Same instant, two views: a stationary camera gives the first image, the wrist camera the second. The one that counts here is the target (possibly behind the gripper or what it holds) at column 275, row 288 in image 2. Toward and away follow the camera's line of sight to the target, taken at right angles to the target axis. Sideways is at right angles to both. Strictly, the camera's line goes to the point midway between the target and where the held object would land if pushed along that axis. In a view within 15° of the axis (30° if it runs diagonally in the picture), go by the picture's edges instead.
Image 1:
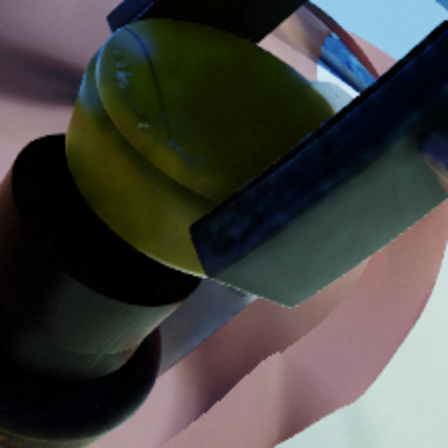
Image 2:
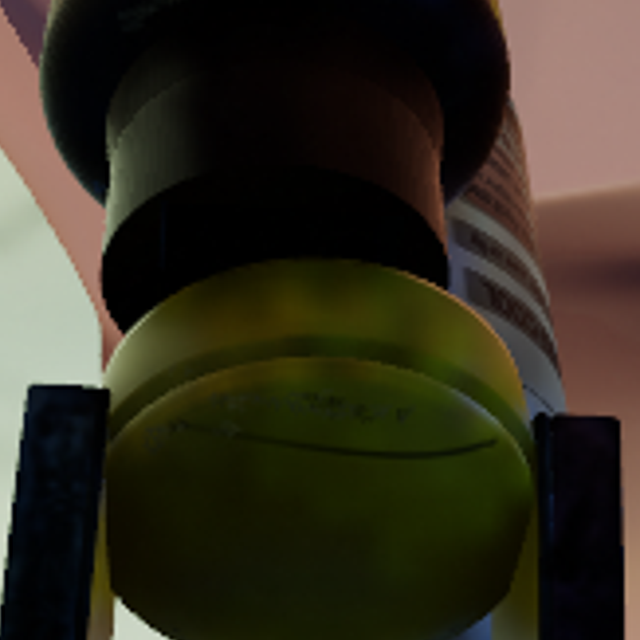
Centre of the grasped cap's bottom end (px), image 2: (311, 429)
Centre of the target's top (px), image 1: (114, 212)
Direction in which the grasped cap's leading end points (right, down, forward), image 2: [0.01, -0.66, 0.75]
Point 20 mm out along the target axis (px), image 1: (194, 110)
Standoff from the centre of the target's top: 7.8 mm
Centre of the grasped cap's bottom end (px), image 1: (194, 170)
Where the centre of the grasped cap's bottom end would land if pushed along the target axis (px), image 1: (166, 204)
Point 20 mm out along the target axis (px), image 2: (274, 476)
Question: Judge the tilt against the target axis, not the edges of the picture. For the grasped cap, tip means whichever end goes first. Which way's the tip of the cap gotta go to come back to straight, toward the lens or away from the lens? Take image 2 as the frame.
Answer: Toward
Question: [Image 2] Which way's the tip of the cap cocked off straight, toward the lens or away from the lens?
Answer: Away
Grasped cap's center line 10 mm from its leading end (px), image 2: (312, 508)
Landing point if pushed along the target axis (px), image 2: (309, 362)
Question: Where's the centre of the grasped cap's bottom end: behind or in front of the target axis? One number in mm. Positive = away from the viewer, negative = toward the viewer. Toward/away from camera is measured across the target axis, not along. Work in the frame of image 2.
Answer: 11.1
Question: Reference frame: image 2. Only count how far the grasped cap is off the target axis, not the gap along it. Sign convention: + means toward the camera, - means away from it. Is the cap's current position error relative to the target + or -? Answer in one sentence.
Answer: The error is -.
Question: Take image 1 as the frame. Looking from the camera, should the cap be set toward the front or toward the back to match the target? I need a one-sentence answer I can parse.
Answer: It should be set toward the front.
